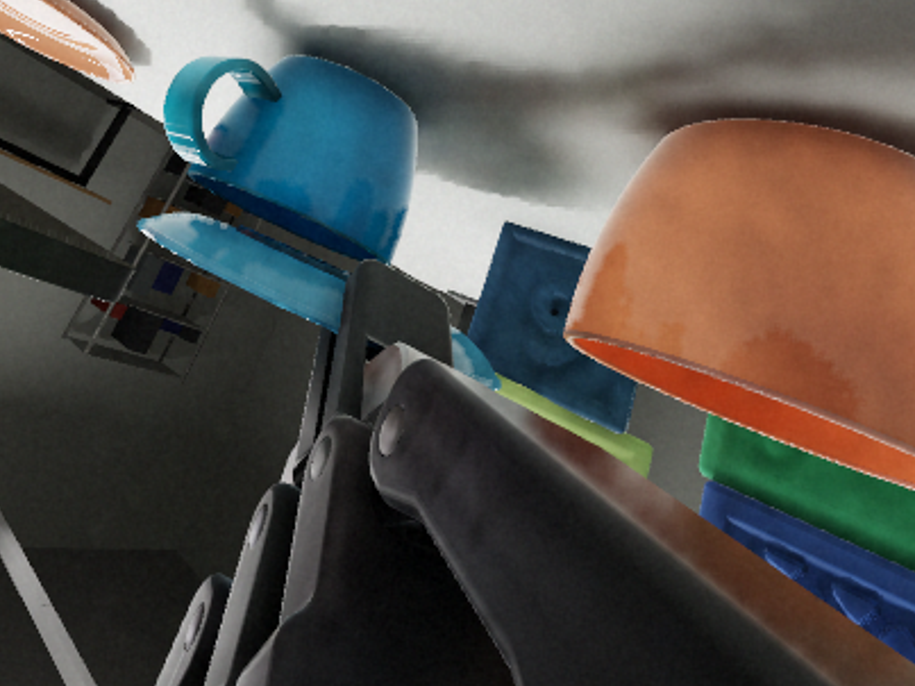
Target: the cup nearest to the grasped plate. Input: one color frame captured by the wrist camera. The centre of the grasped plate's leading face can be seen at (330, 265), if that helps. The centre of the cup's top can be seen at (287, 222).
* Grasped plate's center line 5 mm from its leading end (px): (322, 283)
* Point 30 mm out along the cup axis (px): (234, 335)
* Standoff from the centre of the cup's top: 5.2 mm
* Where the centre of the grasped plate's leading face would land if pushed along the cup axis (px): (338, 246)
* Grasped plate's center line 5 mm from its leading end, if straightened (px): (322, 283)

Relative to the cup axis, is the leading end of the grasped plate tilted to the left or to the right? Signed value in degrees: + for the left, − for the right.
+1

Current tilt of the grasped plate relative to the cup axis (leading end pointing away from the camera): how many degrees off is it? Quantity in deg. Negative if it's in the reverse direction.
-4

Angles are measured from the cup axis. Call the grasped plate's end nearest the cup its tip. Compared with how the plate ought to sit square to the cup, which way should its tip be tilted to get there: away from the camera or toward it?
Away from the camera

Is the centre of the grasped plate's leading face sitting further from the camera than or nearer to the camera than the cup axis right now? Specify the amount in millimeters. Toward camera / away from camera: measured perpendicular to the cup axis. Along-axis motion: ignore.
Unclear from this view: probably between 16.0 mm nearer and 9.0 mm further. A closer look or another angle would help.
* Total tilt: 4°
